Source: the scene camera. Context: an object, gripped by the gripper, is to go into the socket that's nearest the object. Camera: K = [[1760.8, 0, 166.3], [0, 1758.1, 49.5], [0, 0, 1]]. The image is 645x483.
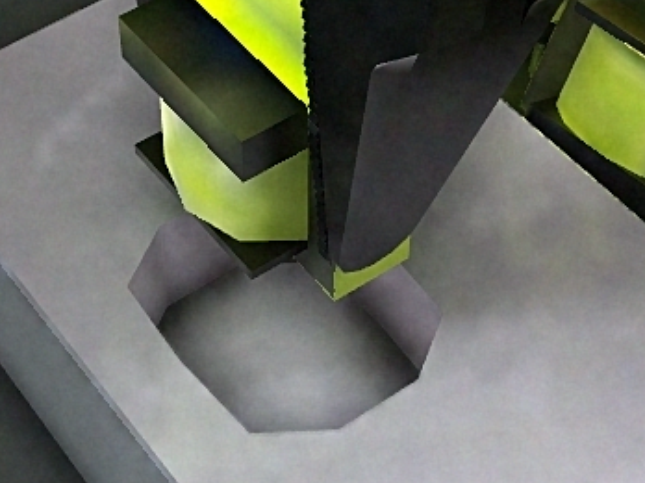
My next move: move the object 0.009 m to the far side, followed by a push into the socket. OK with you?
Not yet. That move goes the wrong way. Move the object 0.009 m to the near side. Then guide it straight in.

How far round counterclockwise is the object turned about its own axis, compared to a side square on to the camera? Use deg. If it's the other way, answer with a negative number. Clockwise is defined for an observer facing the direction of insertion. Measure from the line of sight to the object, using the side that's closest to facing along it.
+36

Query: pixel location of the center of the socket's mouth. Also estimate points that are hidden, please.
(283, 299)

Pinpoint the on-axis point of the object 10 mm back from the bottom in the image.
(282, 106)

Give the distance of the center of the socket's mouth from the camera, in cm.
14.8 cm

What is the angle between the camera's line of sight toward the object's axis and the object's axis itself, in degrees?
42

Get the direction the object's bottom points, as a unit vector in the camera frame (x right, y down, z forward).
[0.05, 0.72, 0.69]

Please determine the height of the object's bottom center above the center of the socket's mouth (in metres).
0.004

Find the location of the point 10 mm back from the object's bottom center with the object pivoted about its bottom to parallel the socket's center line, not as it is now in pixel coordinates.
(280, 108)

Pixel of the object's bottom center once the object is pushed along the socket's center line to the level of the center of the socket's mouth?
(283, 217)
